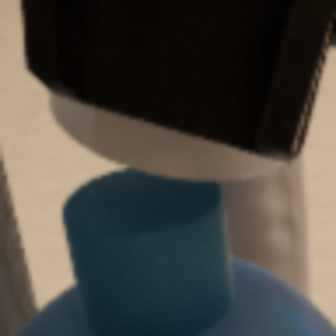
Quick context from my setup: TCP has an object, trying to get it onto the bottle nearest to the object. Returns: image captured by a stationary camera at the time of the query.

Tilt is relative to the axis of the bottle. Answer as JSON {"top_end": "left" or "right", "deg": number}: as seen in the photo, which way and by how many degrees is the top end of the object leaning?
{"top_end": "right", "deg": 16}
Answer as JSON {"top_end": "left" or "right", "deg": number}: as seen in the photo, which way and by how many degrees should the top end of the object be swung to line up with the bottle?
{"top_end": "left", "deg": 16}
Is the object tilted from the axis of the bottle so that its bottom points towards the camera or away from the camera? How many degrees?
away, 5°
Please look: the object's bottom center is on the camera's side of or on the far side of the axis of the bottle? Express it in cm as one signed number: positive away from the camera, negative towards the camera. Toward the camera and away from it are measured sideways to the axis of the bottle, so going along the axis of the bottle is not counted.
0.90
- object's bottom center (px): (176, 121)
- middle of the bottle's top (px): (143, 196)
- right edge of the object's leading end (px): (292, 136)
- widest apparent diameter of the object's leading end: 250 px
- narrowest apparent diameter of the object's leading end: 106 px
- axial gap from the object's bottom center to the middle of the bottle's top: 0.37 cm
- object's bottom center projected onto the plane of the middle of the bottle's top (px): (180, 153)
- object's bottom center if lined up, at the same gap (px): (137, 162)
